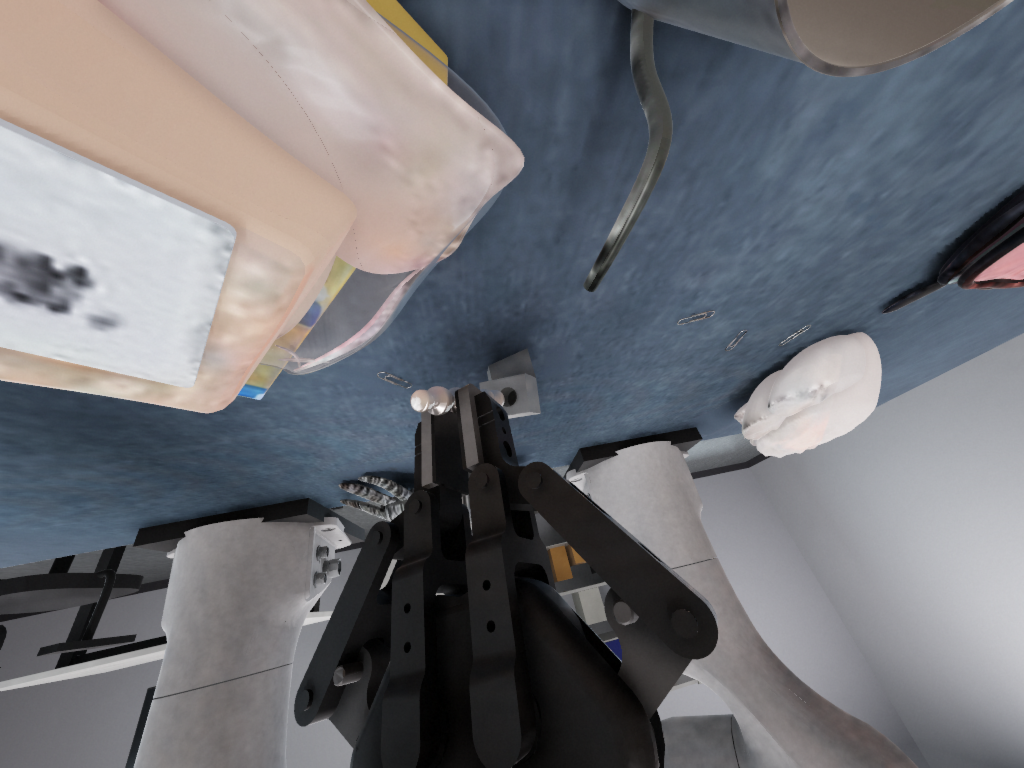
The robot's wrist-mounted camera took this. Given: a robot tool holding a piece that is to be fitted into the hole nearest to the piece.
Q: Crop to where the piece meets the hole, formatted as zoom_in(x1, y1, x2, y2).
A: zoom_in(470, 370, 570, 470)
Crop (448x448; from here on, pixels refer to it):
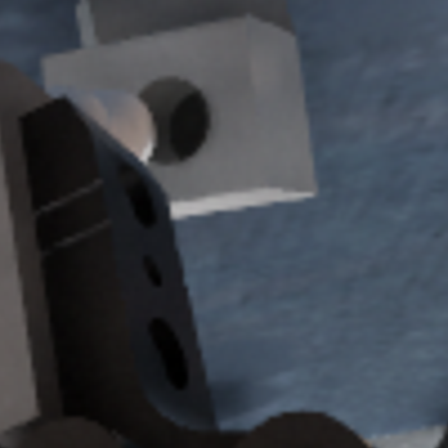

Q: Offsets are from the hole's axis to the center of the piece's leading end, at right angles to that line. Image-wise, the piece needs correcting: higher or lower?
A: Higher

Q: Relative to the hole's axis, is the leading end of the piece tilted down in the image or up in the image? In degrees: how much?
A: Unclear from this view: somewhere between 14.0 deg up and 17.0 deg down. A closer look or another angle would help.

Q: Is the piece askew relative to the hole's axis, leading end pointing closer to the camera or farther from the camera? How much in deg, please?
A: Hard to tell from this view: somewhere between 0.0 deg and 31.0 deg farther. A closer look or another angle would help.

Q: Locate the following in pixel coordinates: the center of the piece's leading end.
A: (115, 134)

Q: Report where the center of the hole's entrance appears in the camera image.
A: (168, 120)

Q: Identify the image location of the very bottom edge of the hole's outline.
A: (159, 163)

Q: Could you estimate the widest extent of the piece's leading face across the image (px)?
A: 88

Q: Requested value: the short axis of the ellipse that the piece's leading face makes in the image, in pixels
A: 82

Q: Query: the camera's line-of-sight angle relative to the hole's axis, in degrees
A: 24.5

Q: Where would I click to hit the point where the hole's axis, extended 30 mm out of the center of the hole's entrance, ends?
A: (68, 97)

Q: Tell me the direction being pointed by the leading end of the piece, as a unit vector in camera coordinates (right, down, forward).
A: [0.30, 0.04, 0.95]

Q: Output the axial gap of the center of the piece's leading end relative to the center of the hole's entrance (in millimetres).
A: 13

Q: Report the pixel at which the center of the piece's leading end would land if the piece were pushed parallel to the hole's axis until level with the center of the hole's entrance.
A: (155, 141)

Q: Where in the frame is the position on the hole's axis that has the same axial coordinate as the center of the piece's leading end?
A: (130, 111)
